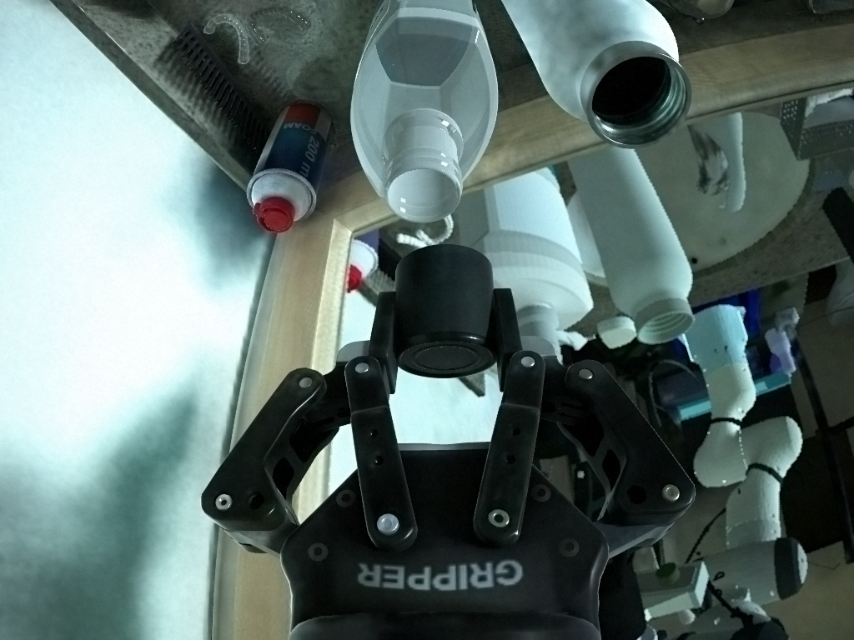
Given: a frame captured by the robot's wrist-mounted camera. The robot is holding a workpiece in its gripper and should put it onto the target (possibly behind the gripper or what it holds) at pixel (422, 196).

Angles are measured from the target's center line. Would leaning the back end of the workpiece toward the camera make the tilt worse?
No

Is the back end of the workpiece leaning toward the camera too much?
No

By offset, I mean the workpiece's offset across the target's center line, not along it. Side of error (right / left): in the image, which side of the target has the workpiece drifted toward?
Right

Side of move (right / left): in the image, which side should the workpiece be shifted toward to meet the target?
Left

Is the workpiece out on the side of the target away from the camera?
Yes

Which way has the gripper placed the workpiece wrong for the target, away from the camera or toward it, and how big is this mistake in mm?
Away from the camera, 14.5 mm.

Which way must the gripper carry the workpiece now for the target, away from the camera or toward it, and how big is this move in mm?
Toward the camera, 14.5 mm.
